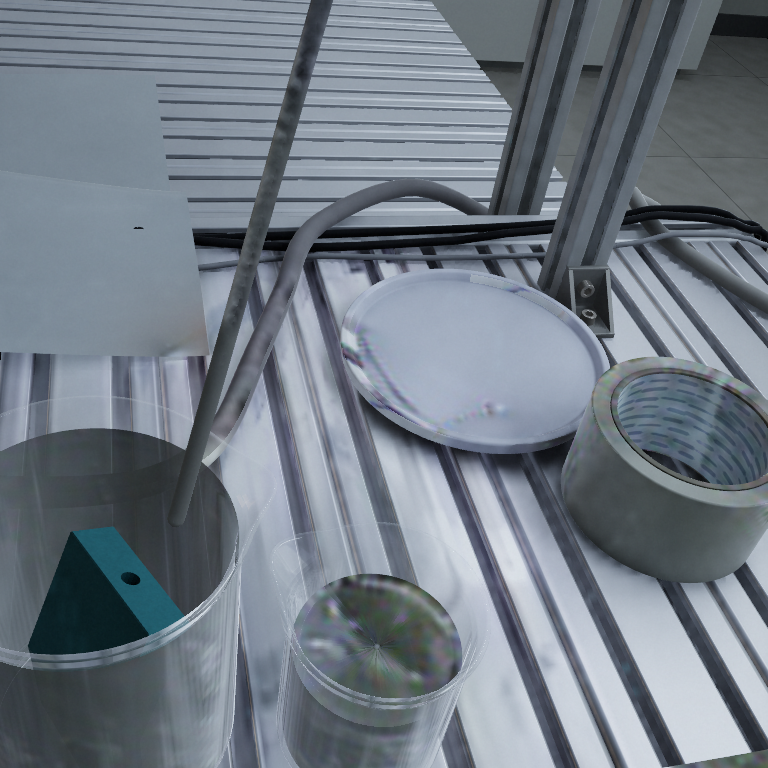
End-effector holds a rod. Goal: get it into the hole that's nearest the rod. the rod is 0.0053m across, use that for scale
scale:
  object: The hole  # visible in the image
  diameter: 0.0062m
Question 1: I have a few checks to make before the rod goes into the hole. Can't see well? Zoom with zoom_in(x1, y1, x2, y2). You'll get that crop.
zoom_in(70, 440, 260, 630)
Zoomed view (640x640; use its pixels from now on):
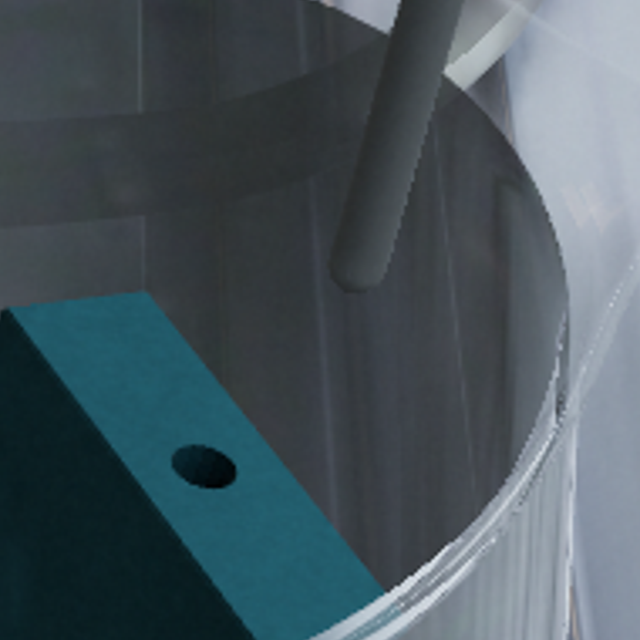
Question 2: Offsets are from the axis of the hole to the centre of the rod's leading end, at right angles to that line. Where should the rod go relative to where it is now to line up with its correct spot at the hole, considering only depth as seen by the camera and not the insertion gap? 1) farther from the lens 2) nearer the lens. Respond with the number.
2
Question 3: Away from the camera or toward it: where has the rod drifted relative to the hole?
Away from it
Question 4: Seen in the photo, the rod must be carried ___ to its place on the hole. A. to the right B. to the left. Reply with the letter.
B
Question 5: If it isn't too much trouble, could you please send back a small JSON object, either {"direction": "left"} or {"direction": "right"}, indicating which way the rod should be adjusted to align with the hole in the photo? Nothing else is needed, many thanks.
{"direction": "left"}
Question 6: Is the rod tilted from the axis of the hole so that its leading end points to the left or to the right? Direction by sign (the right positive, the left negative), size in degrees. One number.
6
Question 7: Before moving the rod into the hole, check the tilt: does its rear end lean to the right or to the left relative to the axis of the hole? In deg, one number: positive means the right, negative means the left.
-6
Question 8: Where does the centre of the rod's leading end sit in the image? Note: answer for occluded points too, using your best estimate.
(351, 288)
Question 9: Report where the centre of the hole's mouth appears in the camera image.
(204, 466)
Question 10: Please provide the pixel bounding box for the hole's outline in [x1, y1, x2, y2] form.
[170, 445, 237, 488]
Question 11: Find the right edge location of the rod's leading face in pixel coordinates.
(377, 295)
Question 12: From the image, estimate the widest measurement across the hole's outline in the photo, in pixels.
69 px
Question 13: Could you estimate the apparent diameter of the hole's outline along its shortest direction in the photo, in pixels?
41 px
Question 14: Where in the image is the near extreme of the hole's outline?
(195, 486)
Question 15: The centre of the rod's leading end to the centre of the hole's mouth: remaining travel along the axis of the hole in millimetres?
23 mm
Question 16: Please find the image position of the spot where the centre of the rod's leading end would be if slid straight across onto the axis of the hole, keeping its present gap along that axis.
(285, 269)
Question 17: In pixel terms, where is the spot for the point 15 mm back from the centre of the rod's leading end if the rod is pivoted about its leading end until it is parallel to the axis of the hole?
(407, 154)
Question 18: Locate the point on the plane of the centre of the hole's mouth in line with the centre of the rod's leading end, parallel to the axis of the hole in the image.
(268, 484)
